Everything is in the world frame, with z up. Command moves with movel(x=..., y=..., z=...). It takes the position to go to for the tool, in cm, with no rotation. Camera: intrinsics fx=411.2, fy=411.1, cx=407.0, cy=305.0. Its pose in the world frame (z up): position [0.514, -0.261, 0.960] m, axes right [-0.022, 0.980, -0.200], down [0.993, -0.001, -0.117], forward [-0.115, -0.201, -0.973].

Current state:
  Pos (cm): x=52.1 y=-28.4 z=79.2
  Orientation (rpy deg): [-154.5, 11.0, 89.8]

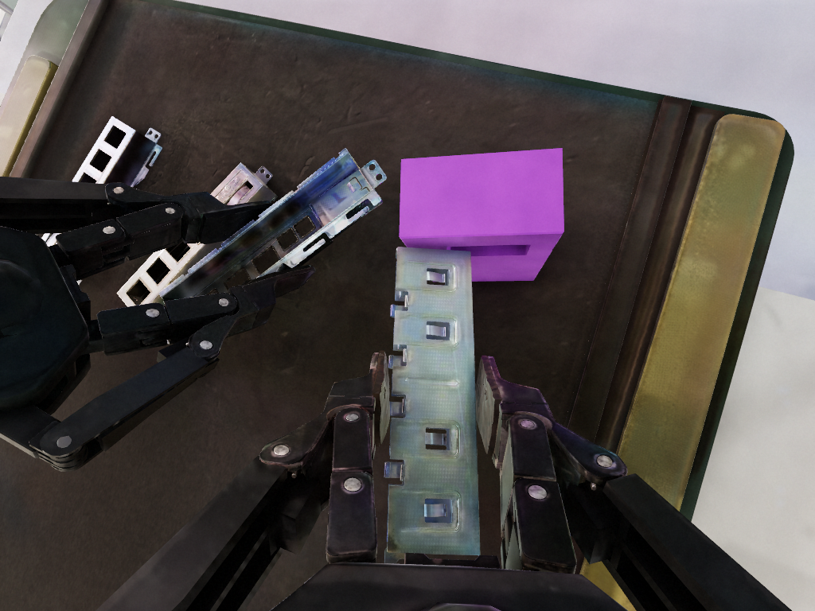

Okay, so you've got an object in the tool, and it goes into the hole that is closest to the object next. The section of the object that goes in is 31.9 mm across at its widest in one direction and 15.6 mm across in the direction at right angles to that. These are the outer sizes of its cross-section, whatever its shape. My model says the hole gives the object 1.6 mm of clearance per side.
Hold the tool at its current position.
movel(x=52.1, y=-28.4, z=79.2)

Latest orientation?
[-154.5, 11.0, 89.8]
